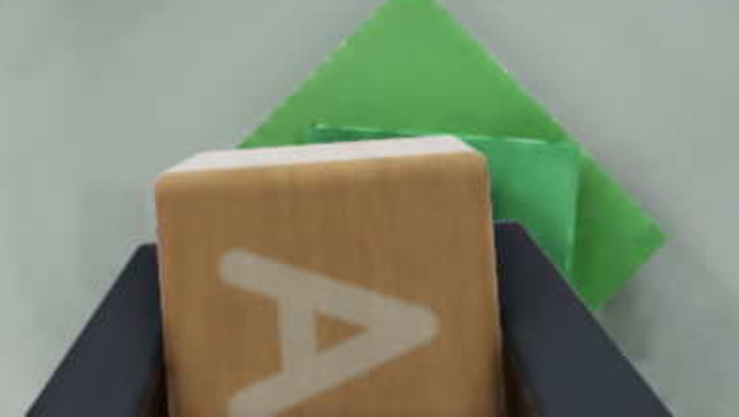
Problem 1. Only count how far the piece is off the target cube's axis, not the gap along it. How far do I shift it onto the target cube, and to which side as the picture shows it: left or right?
10.9 mm to the right
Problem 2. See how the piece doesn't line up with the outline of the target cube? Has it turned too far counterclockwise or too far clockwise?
counterclockwise
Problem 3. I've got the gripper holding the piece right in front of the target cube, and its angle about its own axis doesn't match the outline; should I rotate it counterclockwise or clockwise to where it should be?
Rotate it 8° clockwise.
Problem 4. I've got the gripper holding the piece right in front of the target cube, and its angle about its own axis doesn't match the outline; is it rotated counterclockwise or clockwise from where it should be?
It's rotated 8° counterclockwise from where it should be.
